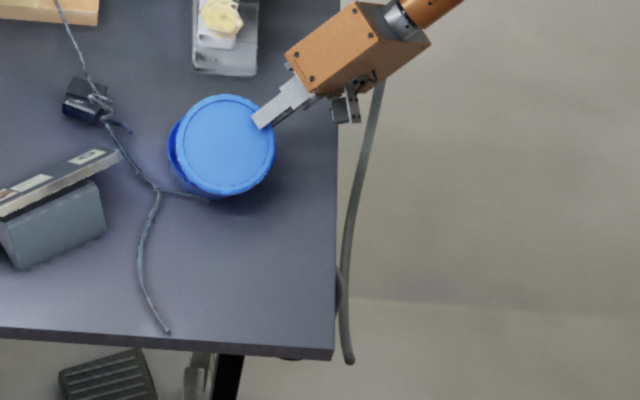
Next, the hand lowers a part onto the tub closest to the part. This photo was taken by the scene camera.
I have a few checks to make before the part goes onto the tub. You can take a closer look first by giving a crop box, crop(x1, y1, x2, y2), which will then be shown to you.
crop(110, 60, 300, 250)
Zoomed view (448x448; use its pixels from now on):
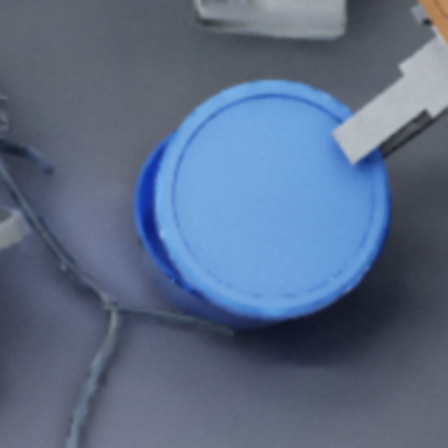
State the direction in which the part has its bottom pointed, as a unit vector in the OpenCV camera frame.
[-0.12, 0.32, 0.94]
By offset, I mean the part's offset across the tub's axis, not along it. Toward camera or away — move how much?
6.8 mm away from the camera.
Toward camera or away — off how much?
6.8 mm toward the camera.
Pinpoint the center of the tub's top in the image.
[243, 205]
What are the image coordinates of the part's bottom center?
[271, 202]
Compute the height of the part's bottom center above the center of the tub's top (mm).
17.1 mm
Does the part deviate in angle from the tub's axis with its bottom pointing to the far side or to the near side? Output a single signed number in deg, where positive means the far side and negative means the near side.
10.9
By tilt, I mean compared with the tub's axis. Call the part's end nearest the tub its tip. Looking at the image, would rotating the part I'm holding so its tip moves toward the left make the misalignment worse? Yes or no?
Yes
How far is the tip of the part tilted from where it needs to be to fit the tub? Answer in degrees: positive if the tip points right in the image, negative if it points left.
-1.7°
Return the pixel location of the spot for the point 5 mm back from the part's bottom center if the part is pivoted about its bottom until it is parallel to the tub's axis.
[272, 196]
